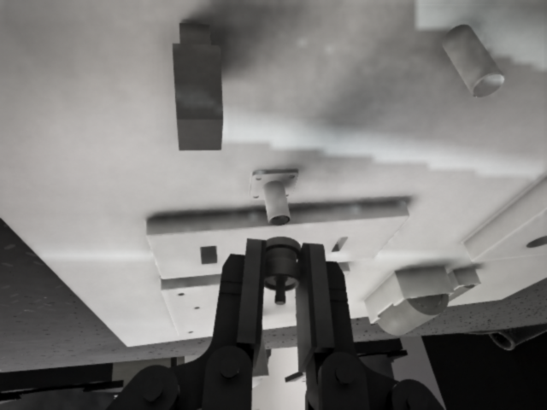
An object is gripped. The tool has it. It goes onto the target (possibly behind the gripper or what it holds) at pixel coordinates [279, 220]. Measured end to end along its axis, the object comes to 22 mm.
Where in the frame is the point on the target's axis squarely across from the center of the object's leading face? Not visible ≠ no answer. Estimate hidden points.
(282,238)
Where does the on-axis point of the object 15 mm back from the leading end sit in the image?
(280,283)
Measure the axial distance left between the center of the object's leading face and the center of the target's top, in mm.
7
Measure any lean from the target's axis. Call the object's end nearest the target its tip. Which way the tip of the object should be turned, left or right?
It should be turned to the left.
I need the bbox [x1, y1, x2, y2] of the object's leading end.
[261, 235, 301, 256]
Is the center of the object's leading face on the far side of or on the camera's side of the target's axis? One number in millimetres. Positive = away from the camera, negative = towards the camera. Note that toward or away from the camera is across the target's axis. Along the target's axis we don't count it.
7
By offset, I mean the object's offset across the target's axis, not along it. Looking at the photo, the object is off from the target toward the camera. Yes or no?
No
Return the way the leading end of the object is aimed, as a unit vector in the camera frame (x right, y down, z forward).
[0.03, -0.79, 0.61]
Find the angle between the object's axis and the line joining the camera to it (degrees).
59
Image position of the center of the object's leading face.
(281,246)
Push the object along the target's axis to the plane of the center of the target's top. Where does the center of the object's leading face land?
(278,229)
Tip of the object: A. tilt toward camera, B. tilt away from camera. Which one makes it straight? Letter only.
A
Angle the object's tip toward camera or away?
toward
